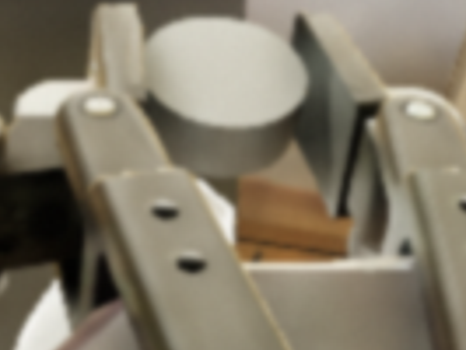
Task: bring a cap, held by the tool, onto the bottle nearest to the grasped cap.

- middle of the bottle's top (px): (173,217)
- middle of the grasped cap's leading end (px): (214,118)
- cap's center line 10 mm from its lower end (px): (222,77)
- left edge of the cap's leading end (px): (134,104)
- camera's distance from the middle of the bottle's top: 17.7 cm
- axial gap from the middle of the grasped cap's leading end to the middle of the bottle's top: 20.3 mm
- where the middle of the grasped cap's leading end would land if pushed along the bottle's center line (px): (198,198)
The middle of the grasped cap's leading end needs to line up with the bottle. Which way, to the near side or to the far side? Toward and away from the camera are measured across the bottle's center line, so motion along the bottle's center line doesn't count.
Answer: near side
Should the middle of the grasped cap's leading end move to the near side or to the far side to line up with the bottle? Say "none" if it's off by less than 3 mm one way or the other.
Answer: near side
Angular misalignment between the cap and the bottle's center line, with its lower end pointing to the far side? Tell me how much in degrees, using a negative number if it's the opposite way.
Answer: 4.4
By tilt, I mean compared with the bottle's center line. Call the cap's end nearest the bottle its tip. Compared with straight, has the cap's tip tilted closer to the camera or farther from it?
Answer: Farther from the camera.
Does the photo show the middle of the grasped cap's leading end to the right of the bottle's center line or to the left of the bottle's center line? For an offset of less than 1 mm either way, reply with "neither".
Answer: right
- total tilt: 4.4°
